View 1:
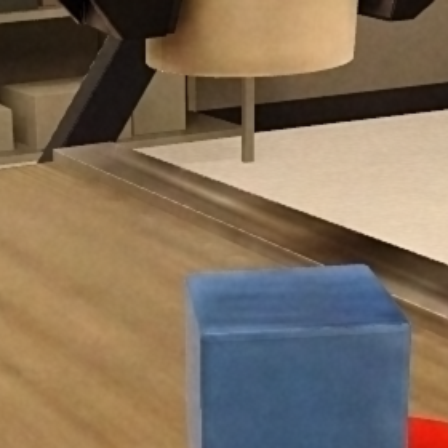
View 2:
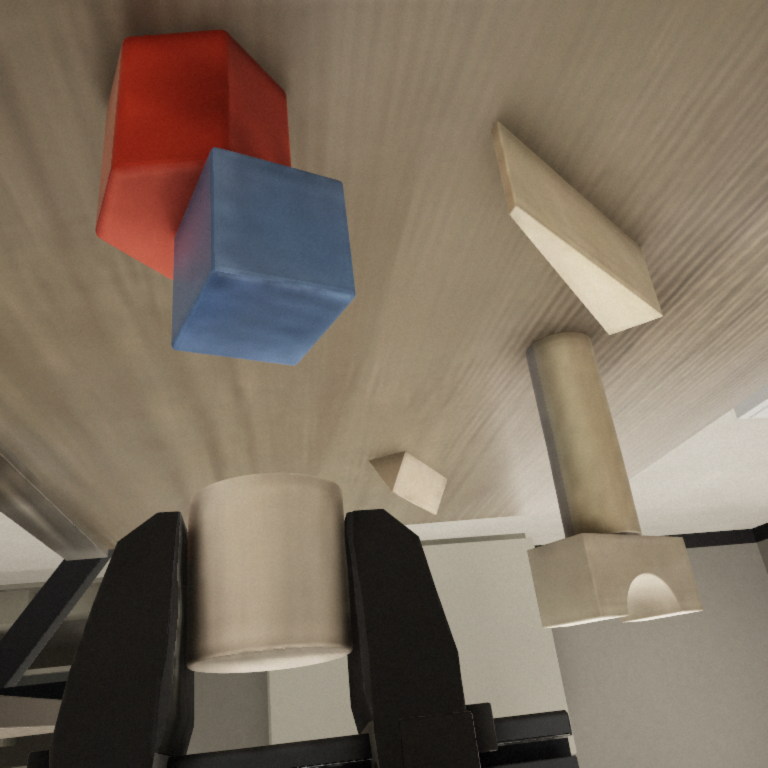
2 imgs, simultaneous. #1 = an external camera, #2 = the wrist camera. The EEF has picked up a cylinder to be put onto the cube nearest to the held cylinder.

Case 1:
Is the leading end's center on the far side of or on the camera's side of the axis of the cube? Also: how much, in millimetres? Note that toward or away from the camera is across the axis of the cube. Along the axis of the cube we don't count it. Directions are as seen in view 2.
Far side, 13.0 mm

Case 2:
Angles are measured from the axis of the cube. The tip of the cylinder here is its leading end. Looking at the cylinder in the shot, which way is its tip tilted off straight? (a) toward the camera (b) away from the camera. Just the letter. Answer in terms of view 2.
b

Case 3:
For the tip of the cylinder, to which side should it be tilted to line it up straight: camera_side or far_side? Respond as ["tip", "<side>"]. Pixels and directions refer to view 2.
["tip", "camera_side"]
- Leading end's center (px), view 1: (247, 59)
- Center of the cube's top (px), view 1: (290, 294)
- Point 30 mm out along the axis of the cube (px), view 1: (293, 80)
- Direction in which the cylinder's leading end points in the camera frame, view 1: [0.06, 0.92, 0.38]
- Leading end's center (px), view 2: (267, 500)
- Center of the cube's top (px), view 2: (260, 325)
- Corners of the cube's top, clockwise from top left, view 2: (211, 268), (358, 297), (297, 369), (169, 351)
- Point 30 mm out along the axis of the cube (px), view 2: (265, 469)
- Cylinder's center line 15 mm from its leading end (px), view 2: (270, 577)
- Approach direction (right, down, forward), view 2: [-0.11, -0.90, 0.43]
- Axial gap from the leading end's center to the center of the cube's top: 31.7 mm
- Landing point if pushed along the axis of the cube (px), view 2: (262, 356)
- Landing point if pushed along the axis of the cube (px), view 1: (246, 273)

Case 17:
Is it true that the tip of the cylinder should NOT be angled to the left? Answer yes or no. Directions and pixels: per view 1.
yes
